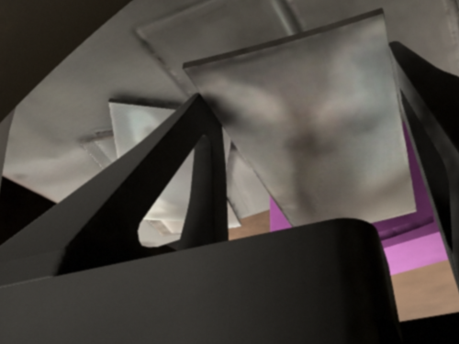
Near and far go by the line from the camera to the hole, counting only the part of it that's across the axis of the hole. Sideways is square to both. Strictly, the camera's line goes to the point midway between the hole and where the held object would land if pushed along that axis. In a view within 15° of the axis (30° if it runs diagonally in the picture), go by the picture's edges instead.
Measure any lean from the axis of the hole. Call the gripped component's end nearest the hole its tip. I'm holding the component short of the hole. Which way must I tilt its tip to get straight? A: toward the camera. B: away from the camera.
A

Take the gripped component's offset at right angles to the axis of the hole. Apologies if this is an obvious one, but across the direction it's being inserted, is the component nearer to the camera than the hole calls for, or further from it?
further

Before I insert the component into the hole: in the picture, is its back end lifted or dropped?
Lifted

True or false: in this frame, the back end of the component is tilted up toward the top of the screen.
True

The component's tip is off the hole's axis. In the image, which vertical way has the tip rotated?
Down
